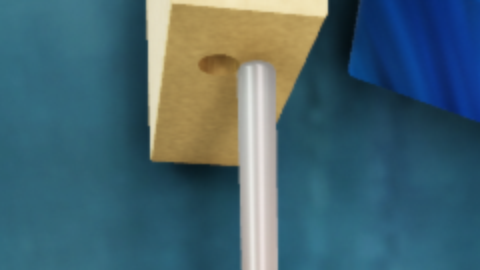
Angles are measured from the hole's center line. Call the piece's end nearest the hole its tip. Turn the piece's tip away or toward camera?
away
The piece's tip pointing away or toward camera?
toward
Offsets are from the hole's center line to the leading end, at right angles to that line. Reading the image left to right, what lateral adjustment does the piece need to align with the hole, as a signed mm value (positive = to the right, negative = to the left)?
-5.8 mm
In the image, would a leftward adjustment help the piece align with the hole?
Yes
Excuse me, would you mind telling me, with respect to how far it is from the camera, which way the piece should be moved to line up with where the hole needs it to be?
Farther from the camera
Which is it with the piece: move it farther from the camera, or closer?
Move it farther from the camera, 4.2 mm.
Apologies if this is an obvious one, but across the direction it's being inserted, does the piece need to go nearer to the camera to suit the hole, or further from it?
further
